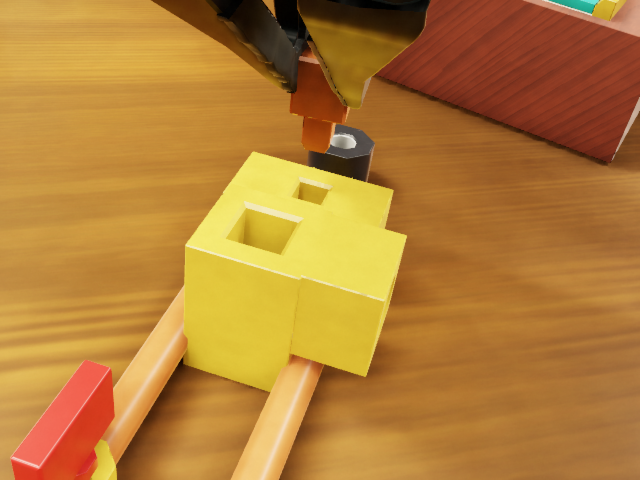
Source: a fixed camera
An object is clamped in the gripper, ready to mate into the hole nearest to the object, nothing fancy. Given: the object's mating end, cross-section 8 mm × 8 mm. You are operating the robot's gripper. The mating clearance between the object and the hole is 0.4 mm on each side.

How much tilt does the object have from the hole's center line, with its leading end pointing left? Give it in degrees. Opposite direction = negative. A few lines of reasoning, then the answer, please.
Leading end at [316, 146]
20 mm back along its center line: [324, 83]
If it were straight, that would be at [325, 82]
The difference has a component of 0.7 px left
At about 3.79 px/mm, that's 0.7 / 3.79 = 0.2 mm
Its upper end leans asin(0.2 / 20) = 1° that way, so its leading end points right
So: -1
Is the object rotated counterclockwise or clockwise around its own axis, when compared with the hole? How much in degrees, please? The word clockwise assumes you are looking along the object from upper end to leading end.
5 deg counterclockwise
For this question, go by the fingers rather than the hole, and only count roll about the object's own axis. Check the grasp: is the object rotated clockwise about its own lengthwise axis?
No
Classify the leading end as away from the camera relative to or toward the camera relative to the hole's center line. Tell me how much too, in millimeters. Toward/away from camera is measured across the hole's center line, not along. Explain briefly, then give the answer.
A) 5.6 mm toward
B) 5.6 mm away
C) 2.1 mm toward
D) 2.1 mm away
Leading end at [316, 146], hole at [310, 190]
Gap along the axis ≈ 11.4 mm
Pushed straight in, it lands at [311, 180]
Its miss has a component of 10.9 px away from the camera
Scale that way ≈ 1.96 px/mm
Offset = 10.9 / 1.96 = 5.6 mm
So: B
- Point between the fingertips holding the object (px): [327, 75]
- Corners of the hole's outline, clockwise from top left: [299, 177], [331, 186], [322, 204], [289, 195]
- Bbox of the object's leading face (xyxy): [302, 137, 330, 155]
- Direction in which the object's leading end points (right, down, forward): [-0.11, 0.74, 0.66]
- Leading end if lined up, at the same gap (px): [315, 157]
